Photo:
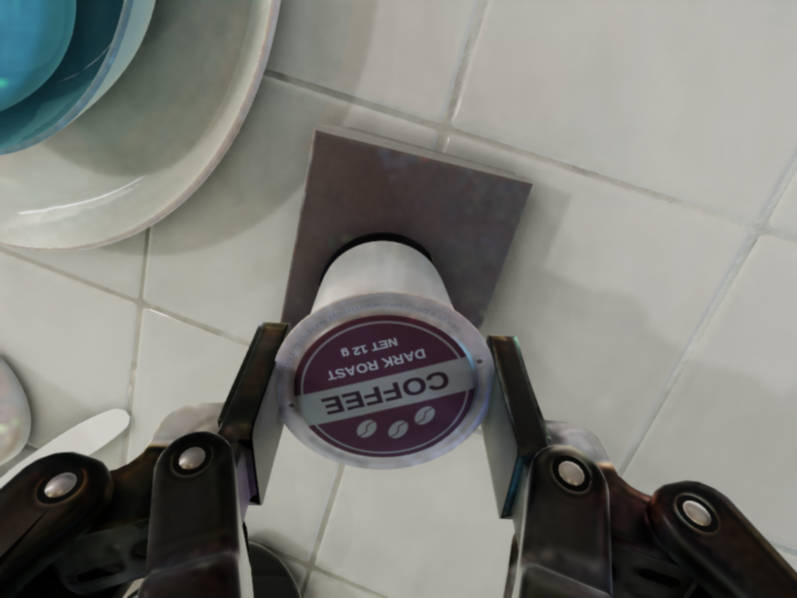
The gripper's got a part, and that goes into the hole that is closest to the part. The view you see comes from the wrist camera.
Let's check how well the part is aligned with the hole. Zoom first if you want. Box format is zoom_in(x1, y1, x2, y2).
zoom_in(200, 150, 540, 490)
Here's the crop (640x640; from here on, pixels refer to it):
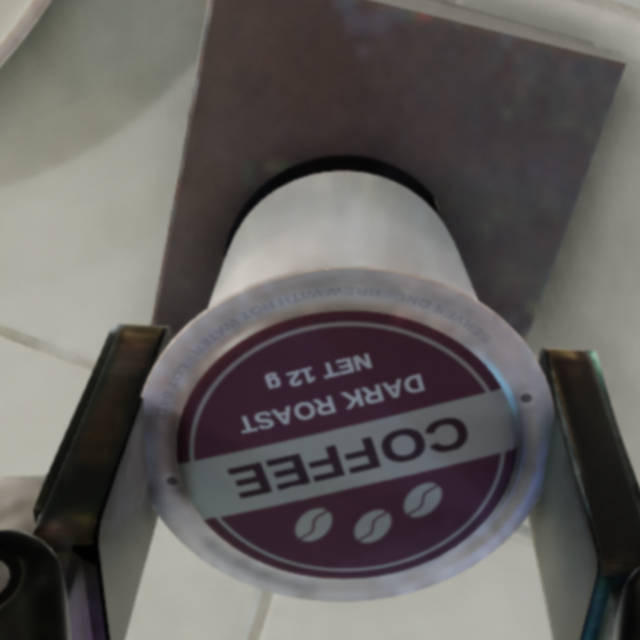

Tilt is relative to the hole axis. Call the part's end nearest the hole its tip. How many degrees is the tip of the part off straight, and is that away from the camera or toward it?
1.9°, toward the camera

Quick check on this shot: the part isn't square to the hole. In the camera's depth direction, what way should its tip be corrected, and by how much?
Away from the camera, 1.9°

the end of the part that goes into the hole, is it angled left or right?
right

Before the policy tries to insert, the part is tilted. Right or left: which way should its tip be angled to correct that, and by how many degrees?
Left, 6.9 degrees

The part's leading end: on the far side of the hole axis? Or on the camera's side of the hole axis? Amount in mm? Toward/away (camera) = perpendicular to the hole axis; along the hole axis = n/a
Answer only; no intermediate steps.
camera's side, 2.6 mm

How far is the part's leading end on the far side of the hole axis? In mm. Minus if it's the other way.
-2.6
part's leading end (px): (342, 274)
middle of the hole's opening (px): (340, 266)
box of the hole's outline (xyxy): [223, 155, 453, 366]
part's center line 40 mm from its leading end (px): (346, 426)
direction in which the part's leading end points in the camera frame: [-0.04, -0.48, 0.87]
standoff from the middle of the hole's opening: 8.6 mm
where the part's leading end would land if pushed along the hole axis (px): (336, 252)
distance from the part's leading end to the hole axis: 2.6 mm
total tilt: 7.2°
